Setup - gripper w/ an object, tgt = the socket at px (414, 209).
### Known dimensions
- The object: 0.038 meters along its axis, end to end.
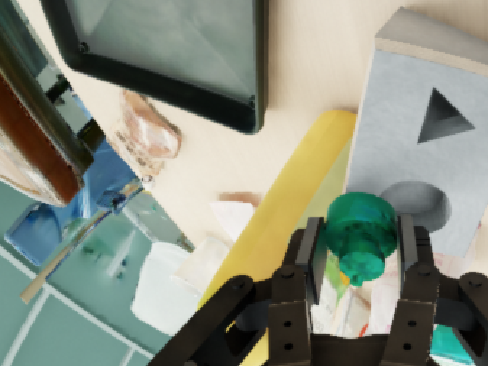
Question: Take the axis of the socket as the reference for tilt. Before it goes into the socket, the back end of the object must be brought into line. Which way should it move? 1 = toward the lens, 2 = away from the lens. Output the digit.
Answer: 1

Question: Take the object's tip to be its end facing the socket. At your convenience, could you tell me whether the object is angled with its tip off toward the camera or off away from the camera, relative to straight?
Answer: Toward

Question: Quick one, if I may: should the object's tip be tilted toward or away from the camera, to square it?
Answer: Away

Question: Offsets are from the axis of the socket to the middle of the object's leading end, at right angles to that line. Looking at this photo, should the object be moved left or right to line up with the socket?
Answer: It should be moved right.

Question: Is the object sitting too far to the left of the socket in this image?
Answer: Yes

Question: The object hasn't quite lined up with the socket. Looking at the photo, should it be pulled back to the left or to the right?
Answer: It should be pulled back to the right.

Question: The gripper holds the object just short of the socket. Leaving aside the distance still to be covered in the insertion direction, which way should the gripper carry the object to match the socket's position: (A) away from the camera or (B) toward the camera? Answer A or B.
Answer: A

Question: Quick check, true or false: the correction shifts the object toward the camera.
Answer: False

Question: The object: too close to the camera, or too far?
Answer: Too close
